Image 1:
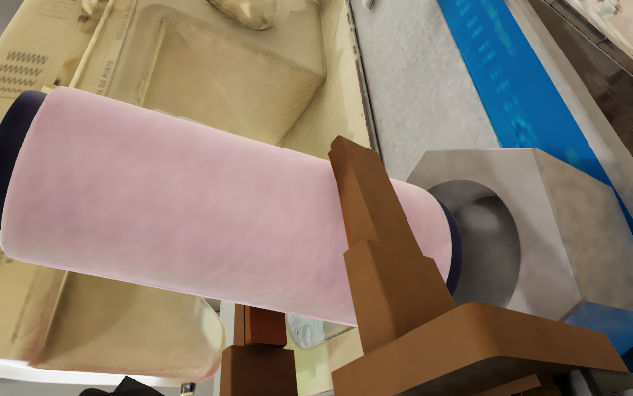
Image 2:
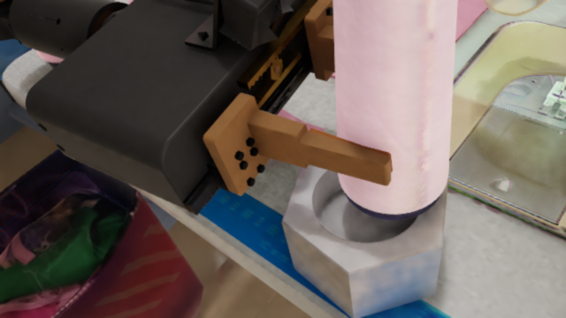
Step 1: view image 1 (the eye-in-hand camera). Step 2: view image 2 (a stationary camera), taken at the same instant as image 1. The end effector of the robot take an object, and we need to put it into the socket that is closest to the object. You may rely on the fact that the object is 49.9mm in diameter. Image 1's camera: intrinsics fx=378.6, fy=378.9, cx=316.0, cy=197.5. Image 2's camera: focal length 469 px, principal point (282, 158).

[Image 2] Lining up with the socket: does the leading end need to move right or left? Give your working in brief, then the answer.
Leading end at (391, 180), socket at (365, 196)
Gap along the axis ≈ 0.8 mm
Pushed straight in, it lands at (391, 181)
Its miss has a component of 26.1 px right
Scale that way ≈ 2.15 px/mm
Offset = 26.1 / 2.15 = 12.1 mm
So: left
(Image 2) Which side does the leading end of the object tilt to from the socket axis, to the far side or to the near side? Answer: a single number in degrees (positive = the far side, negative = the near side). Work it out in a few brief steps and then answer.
Leading end at (391, 180)
50 mm back along its center line: (392, 100)
If it were straight, that would be at (392, 99)
The difference has a component of 0.8 px to the near side
At about 1.63 px/mm, that's 0.8 / 1.63 = 0.5 mm
Its back end leans asin(0.5 / 50) = 1° that way, so its leading end points to the far side
So: 1
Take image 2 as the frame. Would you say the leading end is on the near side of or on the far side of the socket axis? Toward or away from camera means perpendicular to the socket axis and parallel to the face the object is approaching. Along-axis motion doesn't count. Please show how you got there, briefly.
Image 2: leading end at (391, 180), socket at (365, 196)
Image 1: leading end at (407, 259), socket at (443, 257)
Let g be the gap along the axis, d the offset away from image 2's camera, and s the offset to the right in image 2
s ≈ 12.1 mm
In image 2 it looks 7.3 mm out along the axis: 0.62 g + 0.78 d - 0.03 s = 7.3
In image 1 it looks 3.7 mm across the axis (down is positive): 0.92 d - 0.39 s = 3.7
Solving: g = 0.8 mm, d = 9.2 mm
So: far side
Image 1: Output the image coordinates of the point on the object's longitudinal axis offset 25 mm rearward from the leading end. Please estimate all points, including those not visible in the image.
(350, 245)
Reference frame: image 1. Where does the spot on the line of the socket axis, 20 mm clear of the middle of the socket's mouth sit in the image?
(396, 245)
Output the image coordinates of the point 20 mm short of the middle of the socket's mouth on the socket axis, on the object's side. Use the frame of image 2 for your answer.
(364, 168)
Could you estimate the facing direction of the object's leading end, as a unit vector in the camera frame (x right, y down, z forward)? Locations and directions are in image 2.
[0.16, 0.67, 0.72]
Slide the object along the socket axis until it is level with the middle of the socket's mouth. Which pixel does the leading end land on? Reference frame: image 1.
(409, 259)
